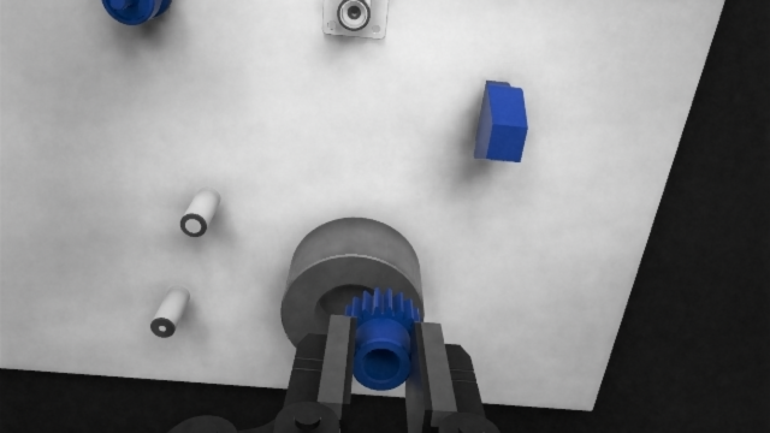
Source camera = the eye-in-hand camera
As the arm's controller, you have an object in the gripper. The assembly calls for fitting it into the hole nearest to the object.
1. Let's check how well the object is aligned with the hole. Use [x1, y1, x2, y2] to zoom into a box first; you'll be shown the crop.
[260, 200, 490, 430]
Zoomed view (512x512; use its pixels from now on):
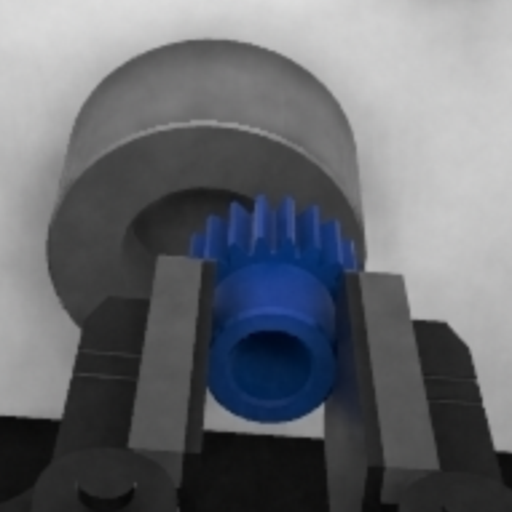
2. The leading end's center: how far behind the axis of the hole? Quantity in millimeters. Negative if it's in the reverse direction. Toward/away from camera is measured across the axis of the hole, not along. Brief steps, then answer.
Leading end at (270, 274), hole at (206, 260)
Gap along the axis ≈ 13.1 mm
Pushed straight in, it lands at (270, 215)
Its miss has a component of 46.6 px toward the viewer
Scale that way ≈ 6.07 px/mm
Offset = 46.6 / 6.07 = 7.7 mm
So: -7.7
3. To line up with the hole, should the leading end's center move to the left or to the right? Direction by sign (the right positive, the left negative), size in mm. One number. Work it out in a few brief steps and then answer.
Leading end at (270, 274), hole at (206, 260)
Gap along the axis ≈ 13.1 mm
Pushed straight in, it lands at (270, 215)
Its miss has a component of 62.6 px to the right
Scale that way ≈ 7.39 px/mm
Offset = 62.6 / 7.39 = 8.5 mm
So: -8.5
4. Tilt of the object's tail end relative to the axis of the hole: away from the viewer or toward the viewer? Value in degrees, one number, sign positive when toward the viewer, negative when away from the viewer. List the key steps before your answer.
Leading end at (270, 274)
20 mm back along its center line: (270, 363)
If it were straight, that would be at (270, 379)
The difference has a component of 14.9 px toward the viewer
At about 6.86 px/mm, that's 14.9 / 6.86 = 2.2 mm
Its tail end leans asin(2.2 / 20) = 6° that way, so its leading end points away from the viewer
So: 6
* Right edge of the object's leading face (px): (359, 277)
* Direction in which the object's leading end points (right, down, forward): [-0.01, -0.36, 0.93]
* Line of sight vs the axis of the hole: 36°
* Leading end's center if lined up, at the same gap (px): (202, 320)
